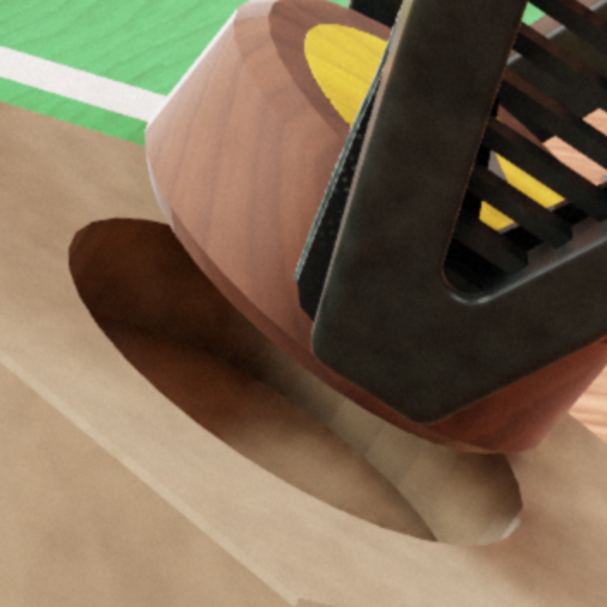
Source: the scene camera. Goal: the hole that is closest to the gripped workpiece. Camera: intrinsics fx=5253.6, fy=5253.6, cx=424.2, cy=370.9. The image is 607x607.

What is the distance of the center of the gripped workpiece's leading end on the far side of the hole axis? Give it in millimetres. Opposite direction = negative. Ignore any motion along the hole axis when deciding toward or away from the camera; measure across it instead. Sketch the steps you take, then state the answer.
Leading end at (334, 295), hole at (297, 378)
Gap along the axis ≈ 3.4 mm
Pushed straight in, it lands at (317, 321)
Its miss has a component of 58.5 px further from the camera
Scale that way ≈ 3.33 px/mm
Offset = 58.5 / 3.33 = 17.6 mm
=> +17.6
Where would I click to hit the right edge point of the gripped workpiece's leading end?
(523, 447)
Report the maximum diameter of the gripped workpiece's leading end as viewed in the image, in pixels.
484
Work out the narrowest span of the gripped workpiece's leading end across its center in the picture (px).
155
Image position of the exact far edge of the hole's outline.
(345, 305)
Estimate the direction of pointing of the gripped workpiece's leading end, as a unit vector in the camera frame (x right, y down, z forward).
[-0.61, 0.73, 0.32]
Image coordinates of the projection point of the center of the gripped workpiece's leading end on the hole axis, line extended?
(315, 351)
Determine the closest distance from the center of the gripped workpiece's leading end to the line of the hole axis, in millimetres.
17.6
